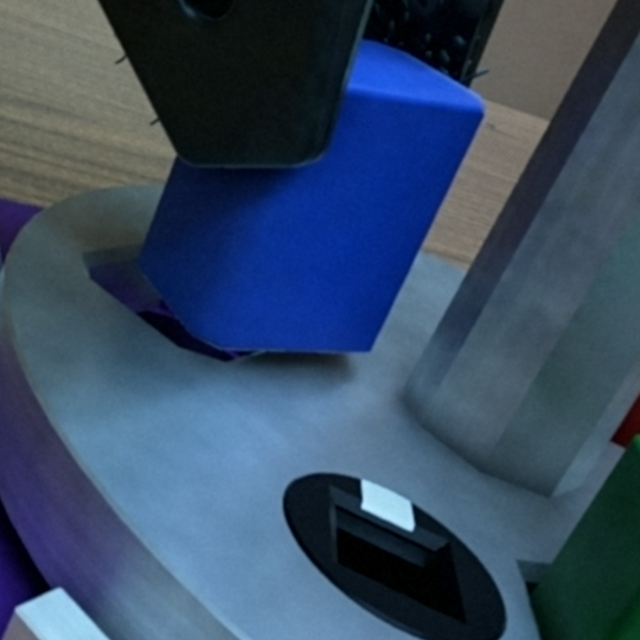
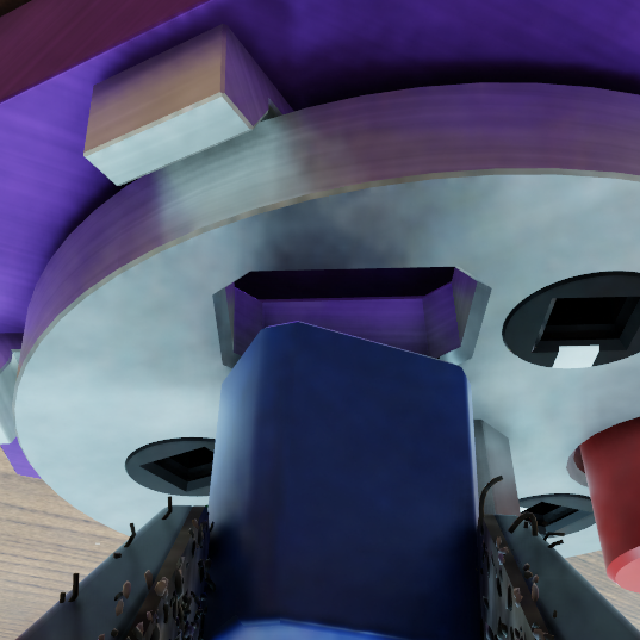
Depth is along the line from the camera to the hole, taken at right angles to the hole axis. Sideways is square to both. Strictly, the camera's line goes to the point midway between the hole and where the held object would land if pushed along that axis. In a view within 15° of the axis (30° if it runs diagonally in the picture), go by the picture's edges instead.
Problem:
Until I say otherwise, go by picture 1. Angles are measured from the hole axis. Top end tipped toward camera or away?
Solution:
toward
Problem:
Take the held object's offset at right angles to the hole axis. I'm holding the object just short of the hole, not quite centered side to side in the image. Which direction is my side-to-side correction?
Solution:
Leftward.
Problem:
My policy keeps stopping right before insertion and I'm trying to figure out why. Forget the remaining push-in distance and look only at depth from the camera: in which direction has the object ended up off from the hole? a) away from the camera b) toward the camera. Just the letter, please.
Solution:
b
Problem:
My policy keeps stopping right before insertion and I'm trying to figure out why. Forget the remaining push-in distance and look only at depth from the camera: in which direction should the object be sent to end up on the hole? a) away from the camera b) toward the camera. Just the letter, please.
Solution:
a
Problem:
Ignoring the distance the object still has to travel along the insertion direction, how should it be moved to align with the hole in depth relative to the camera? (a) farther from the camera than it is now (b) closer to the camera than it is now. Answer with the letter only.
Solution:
a
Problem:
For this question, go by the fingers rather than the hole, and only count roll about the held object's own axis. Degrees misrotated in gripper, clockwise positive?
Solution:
+24°
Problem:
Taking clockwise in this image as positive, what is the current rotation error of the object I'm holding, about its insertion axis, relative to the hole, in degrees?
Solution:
+23°
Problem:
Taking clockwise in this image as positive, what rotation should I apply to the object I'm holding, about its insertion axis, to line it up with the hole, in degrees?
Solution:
-23°
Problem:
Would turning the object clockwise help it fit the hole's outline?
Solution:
No.
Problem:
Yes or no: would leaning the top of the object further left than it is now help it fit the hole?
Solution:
no
